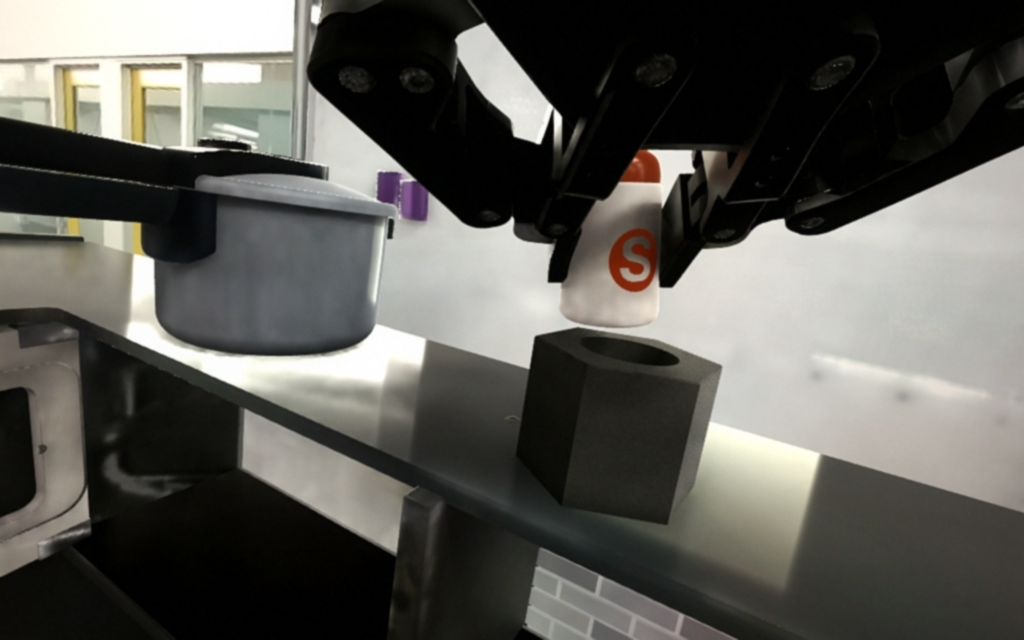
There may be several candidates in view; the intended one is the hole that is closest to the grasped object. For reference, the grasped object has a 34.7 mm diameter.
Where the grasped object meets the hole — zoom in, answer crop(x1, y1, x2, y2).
crop(430, 160, 720, 450)
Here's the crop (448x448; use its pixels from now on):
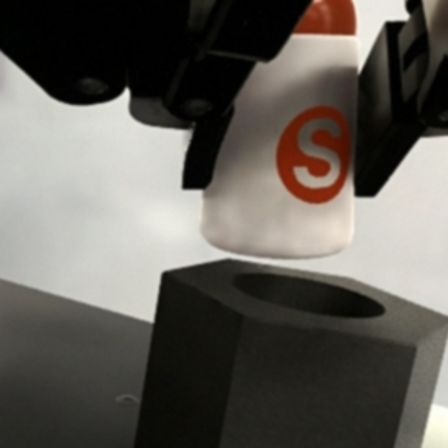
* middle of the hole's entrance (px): (305, 293)
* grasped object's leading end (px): (273, 243)
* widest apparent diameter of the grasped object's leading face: 146 px
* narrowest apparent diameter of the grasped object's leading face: 34 px
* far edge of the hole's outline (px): (306, 278)
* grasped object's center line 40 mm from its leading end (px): (284, 65)
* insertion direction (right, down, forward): [-0.15, 0.97, 0.19]
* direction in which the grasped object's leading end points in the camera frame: [-0.01, 0.97, 0.25]
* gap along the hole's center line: 11 mm
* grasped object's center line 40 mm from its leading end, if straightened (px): (306, 68)
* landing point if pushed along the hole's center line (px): (265, 288)

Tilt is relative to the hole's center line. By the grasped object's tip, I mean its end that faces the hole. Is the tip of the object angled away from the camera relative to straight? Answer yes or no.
yes

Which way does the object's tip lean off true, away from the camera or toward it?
Away

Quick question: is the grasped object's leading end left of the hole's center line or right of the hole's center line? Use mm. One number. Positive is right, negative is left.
-9

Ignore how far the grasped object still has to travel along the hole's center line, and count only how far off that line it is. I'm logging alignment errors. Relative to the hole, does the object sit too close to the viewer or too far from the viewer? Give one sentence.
It sits too close to the viewer.

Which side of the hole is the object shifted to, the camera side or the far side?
The camera side, 3 mm.
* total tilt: 8°
